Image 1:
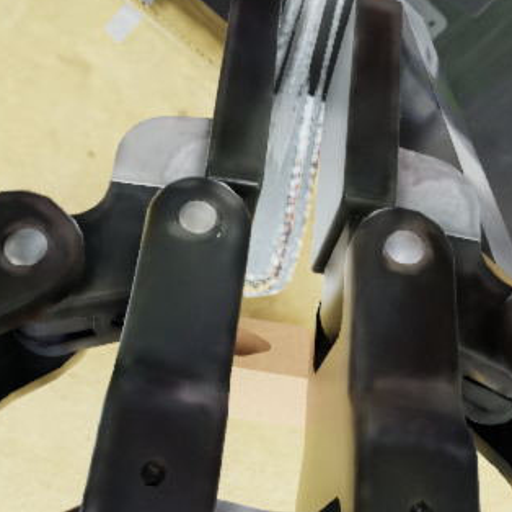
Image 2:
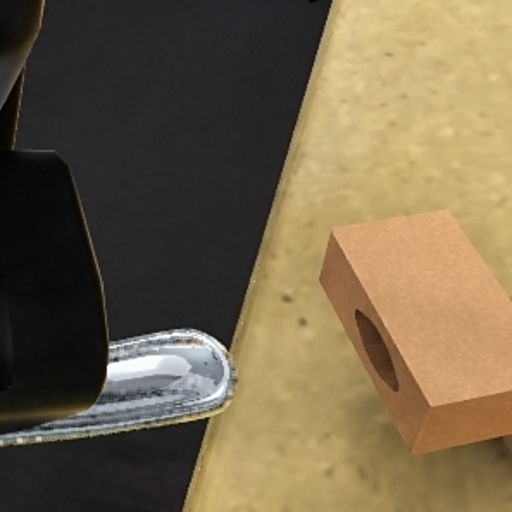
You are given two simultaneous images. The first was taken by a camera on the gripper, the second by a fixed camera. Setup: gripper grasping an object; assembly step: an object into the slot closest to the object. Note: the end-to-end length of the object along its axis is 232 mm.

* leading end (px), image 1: [239, 292]
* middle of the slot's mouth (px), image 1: [230, 340]
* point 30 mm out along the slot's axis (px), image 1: [249, 275]
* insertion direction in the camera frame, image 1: [-0.16, 0.64, 0.76]
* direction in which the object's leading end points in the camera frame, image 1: [-0.15, 0.63, 0.76]
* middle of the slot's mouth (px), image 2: [376, 349]
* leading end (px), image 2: [234, 363]
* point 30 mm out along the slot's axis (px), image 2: [236, 376]
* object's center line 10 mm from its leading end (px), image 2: [184, 373]
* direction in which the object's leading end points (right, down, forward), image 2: [0.95, -0.17, 0.25]
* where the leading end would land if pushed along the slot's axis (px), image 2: [387, 335]
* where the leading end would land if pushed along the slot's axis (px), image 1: [220, 361]
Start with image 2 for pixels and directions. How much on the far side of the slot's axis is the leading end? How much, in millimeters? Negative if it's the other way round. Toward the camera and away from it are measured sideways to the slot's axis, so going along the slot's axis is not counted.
-6.5
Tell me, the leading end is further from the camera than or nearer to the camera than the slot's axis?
nearer
